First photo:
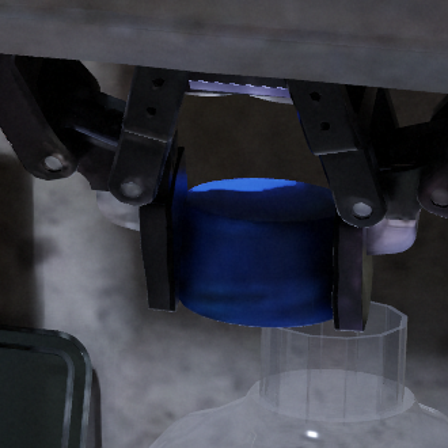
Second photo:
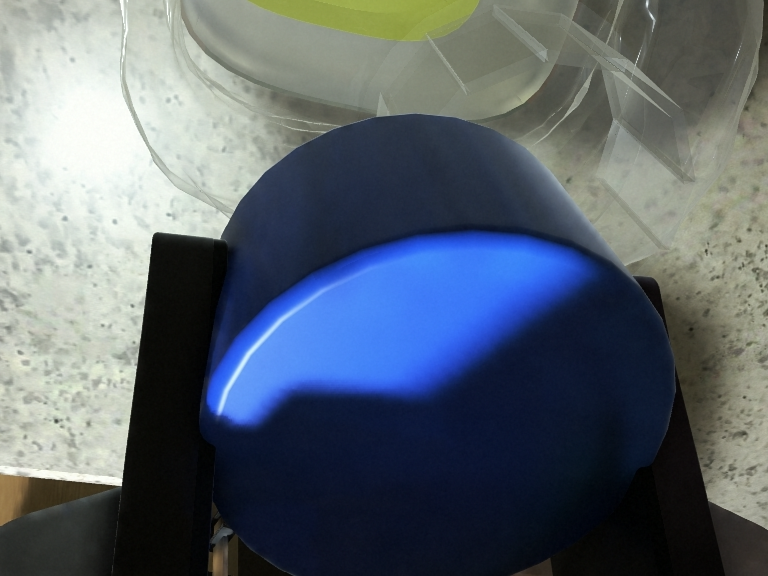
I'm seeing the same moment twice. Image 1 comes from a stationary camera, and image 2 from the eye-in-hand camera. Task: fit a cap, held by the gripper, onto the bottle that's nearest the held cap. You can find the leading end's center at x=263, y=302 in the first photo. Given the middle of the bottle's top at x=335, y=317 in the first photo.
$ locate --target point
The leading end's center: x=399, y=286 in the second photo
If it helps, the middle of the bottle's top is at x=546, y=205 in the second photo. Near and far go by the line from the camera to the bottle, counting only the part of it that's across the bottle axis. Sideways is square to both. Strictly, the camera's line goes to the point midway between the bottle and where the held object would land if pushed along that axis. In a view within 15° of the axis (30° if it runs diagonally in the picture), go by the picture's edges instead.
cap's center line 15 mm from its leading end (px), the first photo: x=266, y=243
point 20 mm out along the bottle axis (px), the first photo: x=338, y=239
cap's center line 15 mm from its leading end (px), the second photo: x=424, y=368
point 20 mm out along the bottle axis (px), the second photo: x=609, y=294
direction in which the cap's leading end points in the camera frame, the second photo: [-0.15, -0.53, 0.83]
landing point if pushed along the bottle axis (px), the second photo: x=392, y=263
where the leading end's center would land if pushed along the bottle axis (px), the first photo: x=262, y=323
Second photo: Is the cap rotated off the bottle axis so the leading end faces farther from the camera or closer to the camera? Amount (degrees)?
1° closer
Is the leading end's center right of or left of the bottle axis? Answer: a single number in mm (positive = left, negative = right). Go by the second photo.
19.3
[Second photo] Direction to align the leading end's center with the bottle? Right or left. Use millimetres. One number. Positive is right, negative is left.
19.3
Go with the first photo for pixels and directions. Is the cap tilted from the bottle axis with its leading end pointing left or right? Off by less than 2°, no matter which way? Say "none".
none
